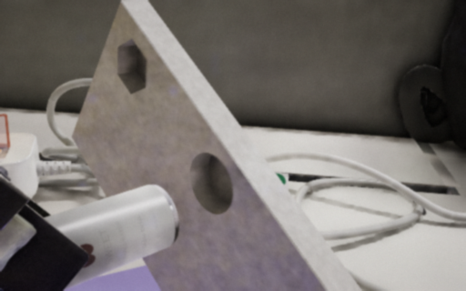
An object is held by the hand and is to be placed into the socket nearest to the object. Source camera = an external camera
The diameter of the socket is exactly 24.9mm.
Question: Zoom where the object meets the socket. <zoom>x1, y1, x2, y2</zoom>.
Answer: <zoom>60, 41, 310, 291</zoom>
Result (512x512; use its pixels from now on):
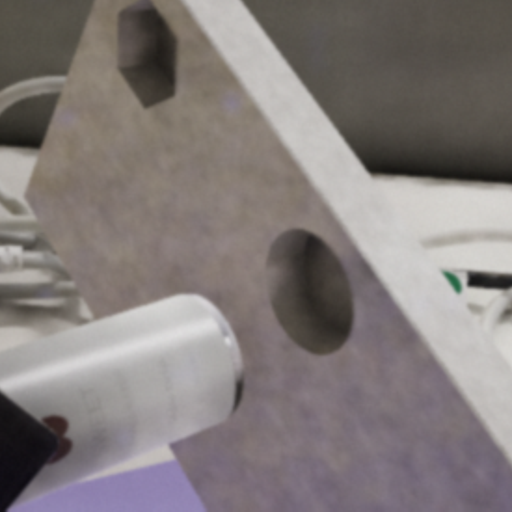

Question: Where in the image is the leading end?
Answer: x=211, y=354

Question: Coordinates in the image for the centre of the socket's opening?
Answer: x=307, y=292

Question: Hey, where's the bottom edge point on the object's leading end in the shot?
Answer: x=232, y=415

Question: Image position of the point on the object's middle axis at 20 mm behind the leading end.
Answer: x=111, y=390

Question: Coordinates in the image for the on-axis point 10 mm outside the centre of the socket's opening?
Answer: x=267, y=306

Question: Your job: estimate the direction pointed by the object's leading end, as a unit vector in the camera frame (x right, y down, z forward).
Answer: [0.76, -0.22, 0.61]

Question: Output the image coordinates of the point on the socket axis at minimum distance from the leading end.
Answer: x=216, y=325

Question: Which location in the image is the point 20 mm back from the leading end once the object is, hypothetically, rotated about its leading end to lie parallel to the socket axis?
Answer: x=114, y=390

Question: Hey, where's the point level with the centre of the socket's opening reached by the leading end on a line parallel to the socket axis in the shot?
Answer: x=300, y=319

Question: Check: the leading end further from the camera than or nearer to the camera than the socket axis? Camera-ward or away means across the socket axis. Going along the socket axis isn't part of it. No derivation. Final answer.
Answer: further

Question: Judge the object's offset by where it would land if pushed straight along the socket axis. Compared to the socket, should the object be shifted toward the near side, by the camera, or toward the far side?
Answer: Toward the near side, 5.0 mm.

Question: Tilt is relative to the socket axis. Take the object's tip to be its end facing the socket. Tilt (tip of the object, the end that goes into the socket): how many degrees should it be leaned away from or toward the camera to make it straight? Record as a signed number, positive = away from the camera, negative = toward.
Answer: 4°

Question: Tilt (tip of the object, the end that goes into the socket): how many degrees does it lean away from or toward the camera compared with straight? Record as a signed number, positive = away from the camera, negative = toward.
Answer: -4°

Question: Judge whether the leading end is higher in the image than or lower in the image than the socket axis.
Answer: lower

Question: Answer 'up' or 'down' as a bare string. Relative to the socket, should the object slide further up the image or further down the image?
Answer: up
